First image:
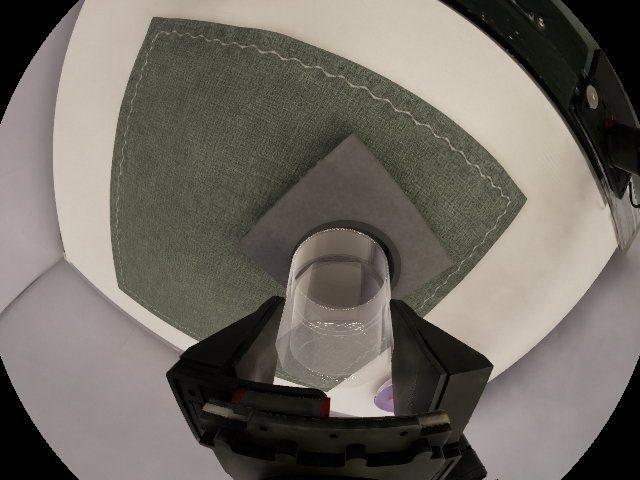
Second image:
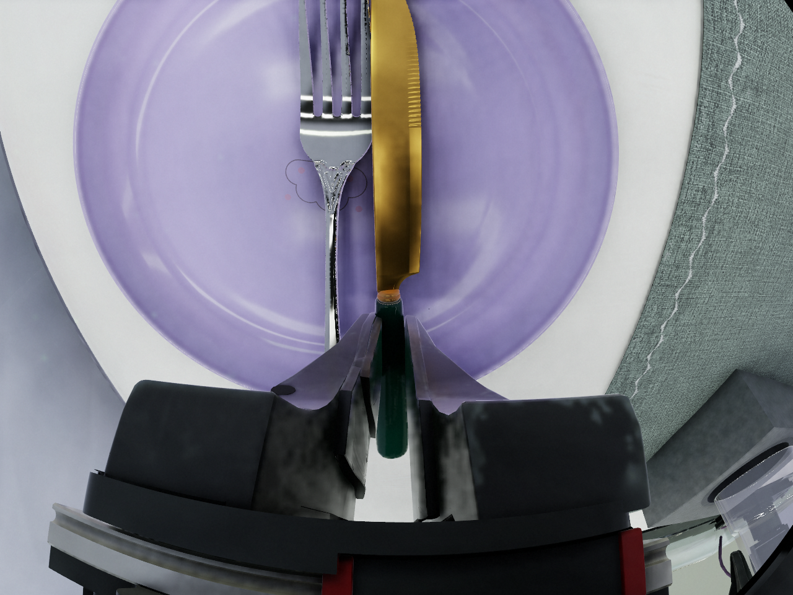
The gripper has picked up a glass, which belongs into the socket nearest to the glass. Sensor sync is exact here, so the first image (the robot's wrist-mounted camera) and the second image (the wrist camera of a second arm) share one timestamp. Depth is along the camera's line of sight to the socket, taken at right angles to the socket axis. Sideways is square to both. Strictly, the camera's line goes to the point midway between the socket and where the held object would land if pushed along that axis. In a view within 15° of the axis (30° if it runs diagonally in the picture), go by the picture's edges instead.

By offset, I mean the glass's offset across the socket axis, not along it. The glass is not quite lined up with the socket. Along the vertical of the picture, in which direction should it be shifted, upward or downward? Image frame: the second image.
Downward
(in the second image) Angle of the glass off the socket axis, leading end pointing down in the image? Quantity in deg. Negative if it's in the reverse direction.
-2
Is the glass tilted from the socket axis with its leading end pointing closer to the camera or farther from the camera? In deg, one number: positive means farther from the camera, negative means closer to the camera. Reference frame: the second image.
-3
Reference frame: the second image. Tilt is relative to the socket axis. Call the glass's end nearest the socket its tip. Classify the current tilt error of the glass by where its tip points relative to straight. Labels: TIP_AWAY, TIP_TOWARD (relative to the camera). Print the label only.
TIP_TOWARD
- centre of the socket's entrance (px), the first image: x=345, y=271
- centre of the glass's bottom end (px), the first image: x=339, y=273
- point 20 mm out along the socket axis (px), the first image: x=345, y=286
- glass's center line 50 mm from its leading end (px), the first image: x=337, y=313
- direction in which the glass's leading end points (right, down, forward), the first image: [0.10, -0.41, 0.91]
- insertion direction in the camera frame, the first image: [0.11, -0.46, 0.88]
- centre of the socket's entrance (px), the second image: x=749, y=474
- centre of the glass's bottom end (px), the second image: x=755, y=475
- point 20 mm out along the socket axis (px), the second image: x=758, y=494
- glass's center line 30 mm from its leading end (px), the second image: x=768, y=505
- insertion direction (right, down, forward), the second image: [0.03, -0.58, 0.82]
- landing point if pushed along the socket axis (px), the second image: x=753, y=472
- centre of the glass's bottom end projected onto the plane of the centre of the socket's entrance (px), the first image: x=339, y=271
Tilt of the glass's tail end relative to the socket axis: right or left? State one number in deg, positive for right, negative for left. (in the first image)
+1
